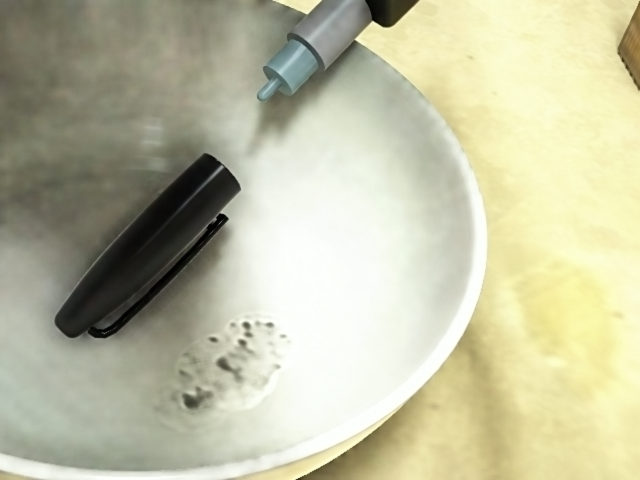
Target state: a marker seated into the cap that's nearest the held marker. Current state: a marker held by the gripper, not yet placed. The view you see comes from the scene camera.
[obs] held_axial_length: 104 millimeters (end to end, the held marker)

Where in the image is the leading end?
(258, 100)
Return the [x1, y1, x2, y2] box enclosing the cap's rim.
[206, 154, 239, 188]
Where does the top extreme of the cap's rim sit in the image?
(206, 154)
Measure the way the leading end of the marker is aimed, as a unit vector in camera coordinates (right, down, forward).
[-0.66, 0.72, -0.22]
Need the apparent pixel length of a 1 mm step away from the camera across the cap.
0.9
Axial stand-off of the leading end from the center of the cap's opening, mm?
19 mm
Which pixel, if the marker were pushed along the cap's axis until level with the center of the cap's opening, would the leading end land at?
(203, 154)
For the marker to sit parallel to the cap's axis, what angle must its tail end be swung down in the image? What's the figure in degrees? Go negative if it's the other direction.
+0.8
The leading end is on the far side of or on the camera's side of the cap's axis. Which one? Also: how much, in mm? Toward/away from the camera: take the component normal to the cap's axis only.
1 mm to the far side
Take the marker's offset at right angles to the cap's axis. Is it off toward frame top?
Yes
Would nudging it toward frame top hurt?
Yes
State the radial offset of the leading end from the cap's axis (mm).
6
